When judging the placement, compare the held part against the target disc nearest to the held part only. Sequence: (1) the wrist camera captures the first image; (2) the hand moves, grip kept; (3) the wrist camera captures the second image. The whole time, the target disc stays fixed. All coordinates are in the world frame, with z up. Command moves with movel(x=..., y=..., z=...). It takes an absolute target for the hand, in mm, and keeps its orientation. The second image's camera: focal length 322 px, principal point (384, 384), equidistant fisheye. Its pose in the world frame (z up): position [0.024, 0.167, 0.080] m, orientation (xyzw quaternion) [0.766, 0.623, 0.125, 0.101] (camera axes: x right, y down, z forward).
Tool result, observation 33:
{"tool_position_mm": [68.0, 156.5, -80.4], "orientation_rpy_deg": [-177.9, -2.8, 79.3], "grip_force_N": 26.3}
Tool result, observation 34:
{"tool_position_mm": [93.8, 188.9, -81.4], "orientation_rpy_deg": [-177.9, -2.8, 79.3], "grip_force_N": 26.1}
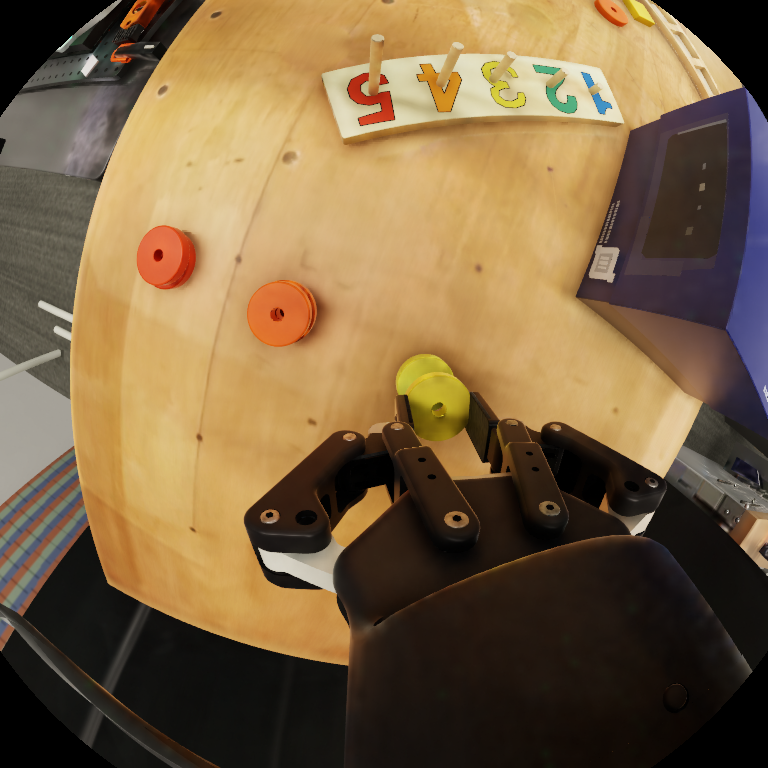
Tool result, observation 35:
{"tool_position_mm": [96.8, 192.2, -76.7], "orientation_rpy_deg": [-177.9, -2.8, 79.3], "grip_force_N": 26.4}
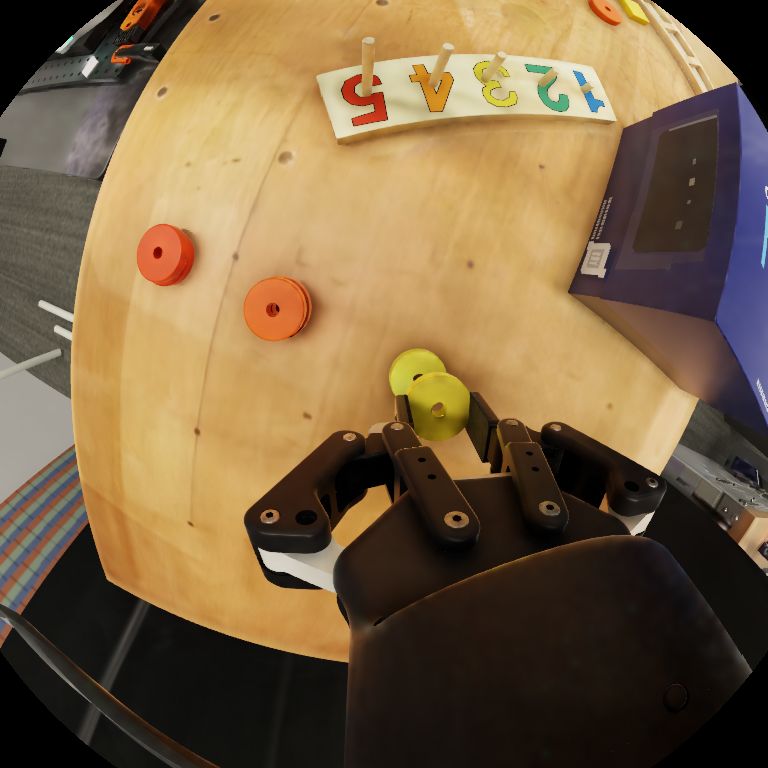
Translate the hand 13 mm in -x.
movel(x=83.8, y=192.2, z=-76.7)
